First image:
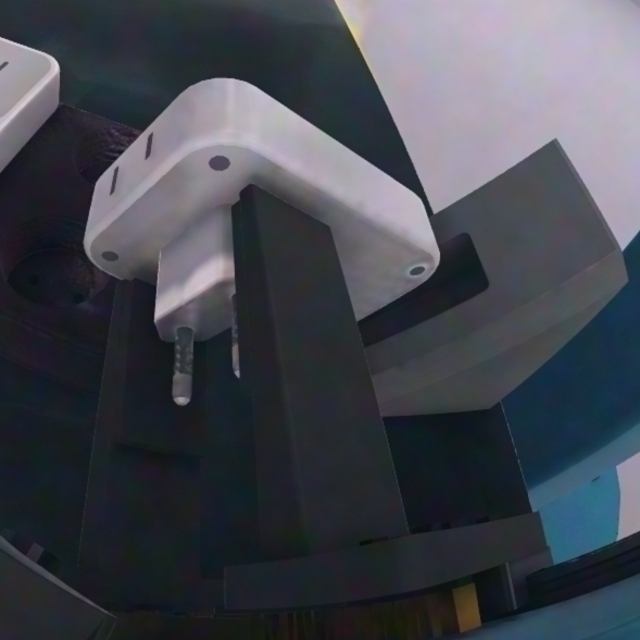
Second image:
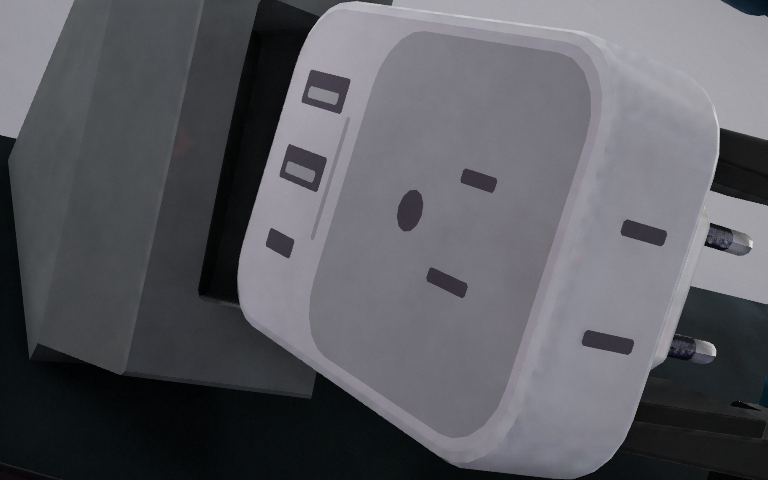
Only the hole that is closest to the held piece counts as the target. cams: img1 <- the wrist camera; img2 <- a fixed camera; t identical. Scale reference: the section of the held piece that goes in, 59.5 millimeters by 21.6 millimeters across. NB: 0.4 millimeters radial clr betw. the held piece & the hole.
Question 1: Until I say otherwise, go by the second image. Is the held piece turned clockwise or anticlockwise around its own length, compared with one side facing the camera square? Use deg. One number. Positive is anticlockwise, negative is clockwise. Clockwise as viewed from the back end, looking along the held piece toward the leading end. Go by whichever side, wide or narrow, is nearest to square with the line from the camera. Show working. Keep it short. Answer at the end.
Across its leading end, its midline runs from (279, 281) to (349, 47)
Square to the camera, that would run from (269, 279) to (358, 51)
So it's rolled about 5° anticlockwise
Answer: 5
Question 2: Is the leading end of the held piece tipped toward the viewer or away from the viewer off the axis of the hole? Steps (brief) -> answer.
Leading end at (313, 165)
50 mm back along its center line: (466, 225)
If it were straight, that would be at (505, 179)
The difference has a component of 30.2 px toward the viewer
At about 4.7 px/mm, that's 30.2 / 4.7 = 6.4 mm
Its back end leans asin(6.4 / 50) = 7° that way, so its leading end points away from the viewer
Answer: Away
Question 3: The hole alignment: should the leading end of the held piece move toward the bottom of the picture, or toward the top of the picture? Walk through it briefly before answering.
Leading end at (313, 165), hole at (273, 158)
Gap along the axis ≈ 15.9 mm
Pushed straight in, it lands at (266, 162)
Its miss has a component of 4.3 px toward the bottom of the picture
Scale that way ≈ 5.08 px/mm
Offset = 4.3 / 5.08 = 0.8 mm
Answer: Up
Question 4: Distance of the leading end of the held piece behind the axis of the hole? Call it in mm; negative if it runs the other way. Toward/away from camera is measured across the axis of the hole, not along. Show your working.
The second image: leading end at (313, 165), hole at (273, 158)
The first image: leading end at (370, 284), hole at (396, 300)
Let g be the gap along the axis, d the offset away from the second image's camera, and s the offset downward in the second image
s ≈ 0.8 mm
In the second image it looks 7.5 mm out along the axis: 0.56 g + 0.83 d = 7.5
In the first image it looks 9.5 mm out along the axis: 0.5 g - 0.77 d + 0.41 s = 9.5
Solving: g = 15.8 mm, d = -1.6 mm
Answer: -1.6
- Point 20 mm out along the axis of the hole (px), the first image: (368, 283)
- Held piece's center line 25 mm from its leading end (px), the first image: (314, 258)
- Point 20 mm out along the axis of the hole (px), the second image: (334, 162)
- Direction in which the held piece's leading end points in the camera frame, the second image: [-0.51, -0.23, 0.83]
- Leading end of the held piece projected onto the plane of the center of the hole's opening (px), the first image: (392, 297)
